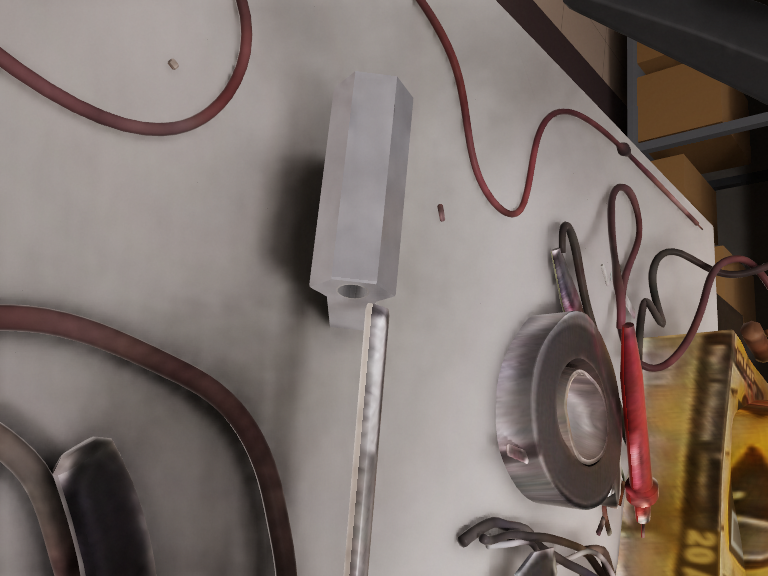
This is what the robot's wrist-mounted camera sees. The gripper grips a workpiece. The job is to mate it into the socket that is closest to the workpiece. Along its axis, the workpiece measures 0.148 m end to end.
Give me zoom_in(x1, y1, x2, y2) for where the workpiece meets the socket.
zoom_in(250, 250, 470, 470)
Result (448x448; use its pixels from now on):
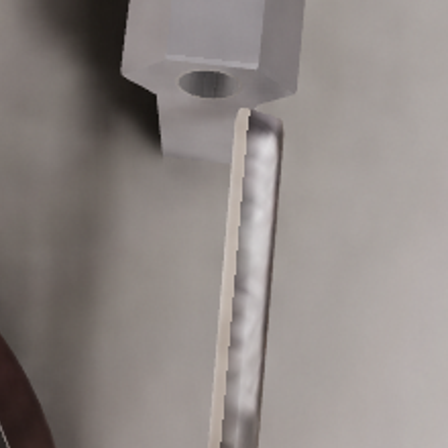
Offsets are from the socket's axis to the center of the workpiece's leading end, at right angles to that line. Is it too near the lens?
No
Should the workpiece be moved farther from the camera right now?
No
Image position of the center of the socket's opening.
(208, 85)
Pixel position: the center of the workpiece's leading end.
(259, 108)
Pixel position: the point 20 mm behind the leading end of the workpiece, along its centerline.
(245, 282)
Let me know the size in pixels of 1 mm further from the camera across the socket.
2.3
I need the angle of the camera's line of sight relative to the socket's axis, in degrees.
75
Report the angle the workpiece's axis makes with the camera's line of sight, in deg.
80
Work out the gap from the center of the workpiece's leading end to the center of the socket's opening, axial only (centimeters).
0.16
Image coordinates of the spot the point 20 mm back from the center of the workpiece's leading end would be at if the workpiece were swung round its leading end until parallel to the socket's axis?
(243, 280)
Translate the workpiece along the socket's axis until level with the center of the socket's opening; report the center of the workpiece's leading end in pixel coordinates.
(261, 94)
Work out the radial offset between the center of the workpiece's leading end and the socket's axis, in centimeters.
0.65
